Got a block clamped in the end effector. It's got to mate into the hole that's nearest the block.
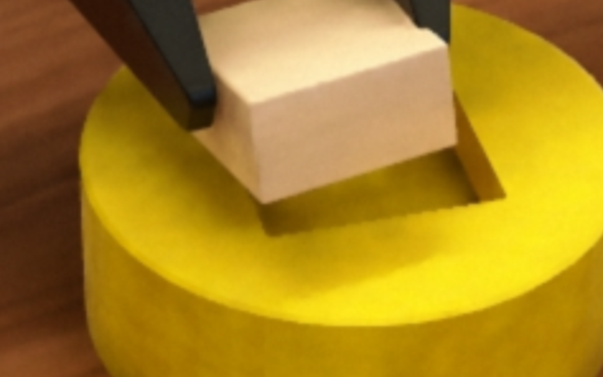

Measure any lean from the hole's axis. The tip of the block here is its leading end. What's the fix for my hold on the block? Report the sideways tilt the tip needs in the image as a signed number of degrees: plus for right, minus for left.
-7°
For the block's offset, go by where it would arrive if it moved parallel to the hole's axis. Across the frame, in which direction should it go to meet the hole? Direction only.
right
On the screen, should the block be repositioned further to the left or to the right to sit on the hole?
It should be repositioned further to the right.
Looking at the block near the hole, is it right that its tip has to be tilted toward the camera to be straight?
No
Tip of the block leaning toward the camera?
Yes
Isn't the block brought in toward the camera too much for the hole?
Yes
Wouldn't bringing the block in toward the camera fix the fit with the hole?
No
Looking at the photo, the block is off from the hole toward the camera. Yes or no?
Yes
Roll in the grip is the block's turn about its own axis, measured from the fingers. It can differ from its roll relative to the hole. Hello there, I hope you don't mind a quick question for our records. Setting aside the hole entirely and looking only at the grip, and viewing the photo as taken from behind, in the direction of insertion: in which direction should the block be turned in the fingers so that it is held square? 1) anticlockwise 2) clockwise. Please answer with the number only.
2
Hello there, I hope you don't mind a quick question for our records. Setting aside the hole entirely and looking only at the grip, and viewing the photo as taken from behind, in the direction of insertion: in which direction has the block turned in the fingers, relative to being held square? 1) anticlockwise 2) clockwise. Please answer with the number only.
1
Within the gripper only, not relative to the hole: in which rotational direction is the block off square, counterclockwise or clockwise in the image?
Counterclockwise
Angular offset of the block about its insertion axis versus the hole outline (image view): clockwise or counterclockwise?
counterclockwise
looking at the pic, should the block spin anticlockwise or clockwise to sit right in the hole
clockwise
